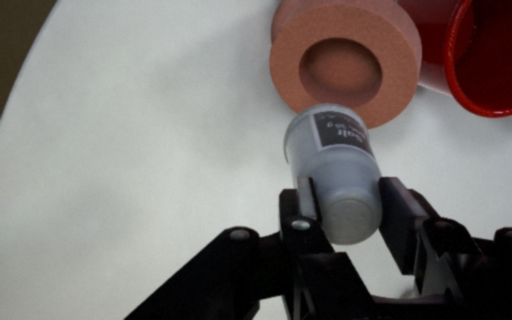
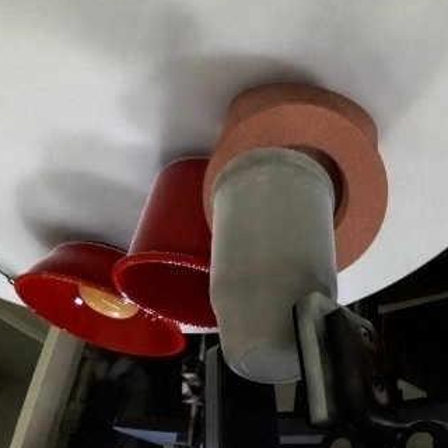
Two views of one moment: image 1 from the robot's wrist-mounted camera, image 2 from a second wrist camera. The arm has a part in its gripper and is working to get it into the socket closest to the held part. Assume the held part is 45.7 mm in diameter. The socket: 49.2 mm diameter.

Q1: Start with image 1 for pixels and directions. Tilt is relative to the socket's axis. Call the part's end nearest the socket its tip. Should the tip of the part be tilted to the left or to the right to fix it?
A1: The tip should be tilted to the right.
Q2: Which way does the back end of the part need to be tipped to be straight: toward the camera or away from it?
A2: The back end needs to be tipped away from the camera.
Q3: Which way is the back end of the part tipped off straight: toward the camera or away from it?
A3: The back end is tipped toward the camera.
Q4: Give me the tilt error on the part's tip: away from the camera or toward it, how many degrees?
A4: Away from the camera, 24°
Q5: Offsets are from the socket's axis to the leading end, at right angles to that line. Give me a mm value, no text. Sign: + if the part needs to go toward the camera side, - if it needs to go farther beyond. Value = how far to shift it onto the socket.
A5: 13.4
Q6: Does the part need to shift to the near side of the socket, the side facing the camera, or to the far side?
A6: near
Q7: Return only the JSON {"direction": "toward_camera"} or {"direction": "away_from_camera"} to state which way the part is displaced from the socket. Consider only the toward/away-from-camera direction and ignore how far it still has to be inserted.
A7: {"direction": "away_from_camera"}
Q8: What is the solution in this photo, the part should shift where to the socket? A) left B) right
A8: A
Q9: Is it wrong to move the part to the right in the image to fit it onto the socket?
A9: Yes
